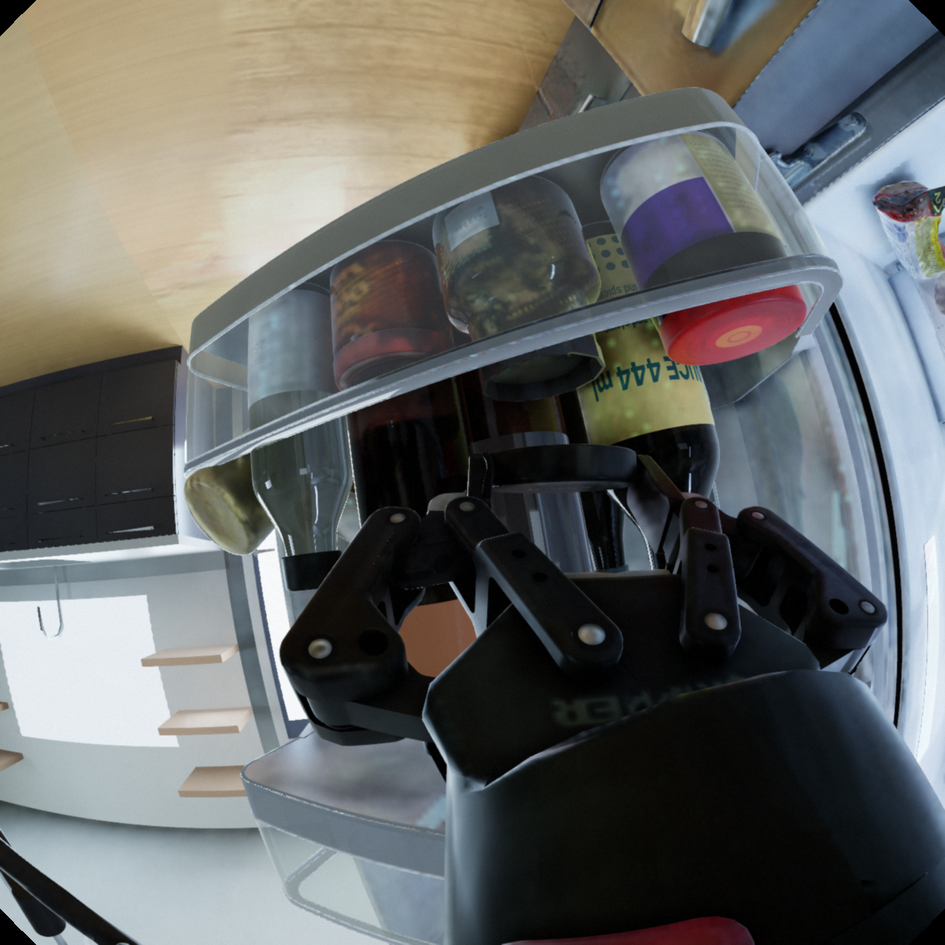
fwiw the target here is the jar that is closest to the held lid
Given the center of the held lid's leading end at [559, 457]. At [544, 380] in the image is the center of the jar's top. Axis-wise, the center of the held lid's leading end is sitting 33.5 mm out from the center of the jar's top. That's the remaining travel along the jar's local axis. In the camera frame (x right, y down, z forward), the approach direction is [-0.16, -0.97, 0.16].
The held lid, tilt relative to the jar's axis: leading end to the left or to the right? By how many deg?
Right, 9°
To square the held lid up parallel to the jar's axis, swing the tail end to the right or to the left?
Right
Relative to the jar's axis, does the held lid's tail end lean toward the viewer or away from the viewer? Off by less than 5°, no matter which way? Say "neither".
neither
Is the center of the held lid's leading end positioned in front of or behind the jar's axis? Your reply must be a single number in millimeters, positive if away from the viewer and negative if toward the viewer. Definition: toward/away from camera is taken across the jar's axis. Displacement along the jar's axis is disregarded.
-5.4
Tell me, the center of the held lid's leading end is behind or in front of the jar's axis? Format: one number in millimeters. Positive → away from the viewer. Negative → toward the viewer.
-5.4
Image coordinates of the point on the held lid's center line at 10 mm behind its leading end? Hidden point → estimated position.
[560, 483]
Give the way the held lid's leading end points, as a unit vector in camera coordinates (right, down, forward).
[-0.01, -0.99, 0.11]
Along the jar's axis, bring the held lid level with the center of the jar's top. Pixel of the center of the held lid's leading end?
[542, 376]
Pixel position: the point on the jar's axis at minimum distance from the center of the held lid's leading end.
[560, 459]
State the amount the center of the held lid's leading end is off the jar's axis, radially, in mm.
5.4 mm
